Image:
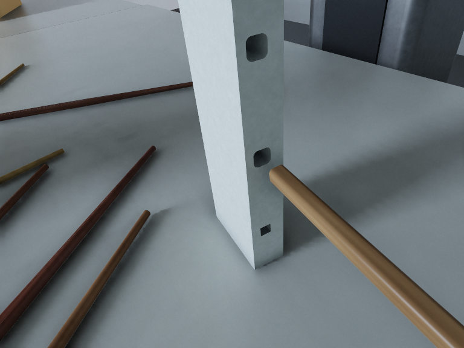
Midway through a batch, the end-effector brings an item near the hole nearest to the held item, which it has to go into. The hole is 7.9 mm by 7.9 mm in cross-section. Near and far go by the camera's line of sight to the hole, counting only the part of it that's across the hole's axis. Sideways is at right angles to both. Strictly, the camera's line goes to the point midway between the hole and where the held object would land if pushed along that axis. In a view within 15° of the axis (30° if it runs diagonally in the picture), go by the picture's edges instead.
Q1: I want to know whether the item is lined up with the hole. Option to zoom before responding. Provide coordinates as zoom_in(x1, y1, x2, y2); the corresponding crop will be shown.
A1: zoom_in(220, 120, 320, 220)
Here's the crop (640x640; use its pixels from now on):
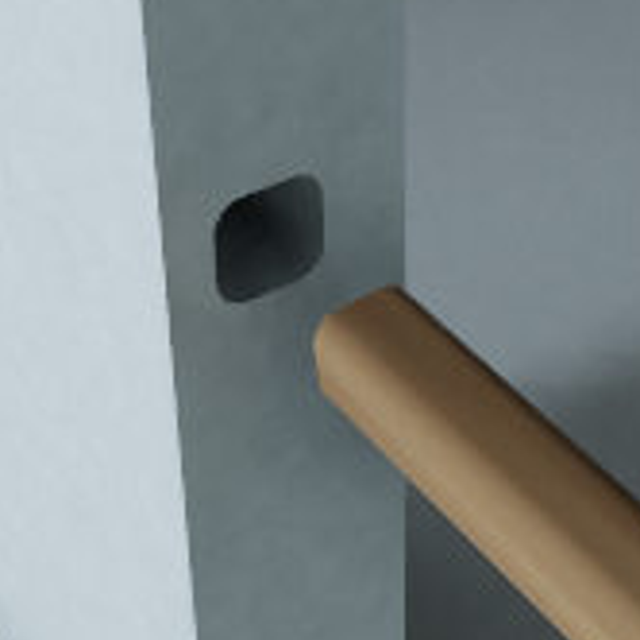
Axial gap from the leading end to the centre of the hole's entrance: 7.1 mm
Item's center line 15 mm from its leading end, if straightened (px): (508, 473)
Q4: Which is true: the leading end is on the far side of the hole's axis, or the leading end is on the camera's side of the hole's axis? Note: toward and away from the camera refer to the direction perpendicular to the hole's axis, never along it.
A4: Far side
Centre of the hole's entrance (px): (269, 240)
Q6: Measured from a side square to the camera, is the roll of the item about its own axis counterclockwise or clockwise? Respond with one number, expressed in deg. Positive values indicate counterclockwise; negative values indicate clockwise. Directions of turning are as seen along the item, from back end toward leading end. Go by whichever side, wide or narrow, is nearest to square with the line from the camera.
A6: -28
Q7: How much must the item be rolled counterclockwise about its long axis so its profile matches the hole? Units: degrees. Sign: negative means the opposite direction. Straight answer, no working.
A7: -6
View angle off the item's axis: 49 deg
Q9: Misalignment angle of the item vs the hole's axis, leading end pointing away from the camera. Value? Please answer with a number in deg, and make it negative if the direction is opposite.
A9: 0
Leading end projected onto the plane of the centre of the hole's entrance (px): (293, 277)
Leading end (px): (356, 335)
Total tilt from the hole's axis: 1 deg
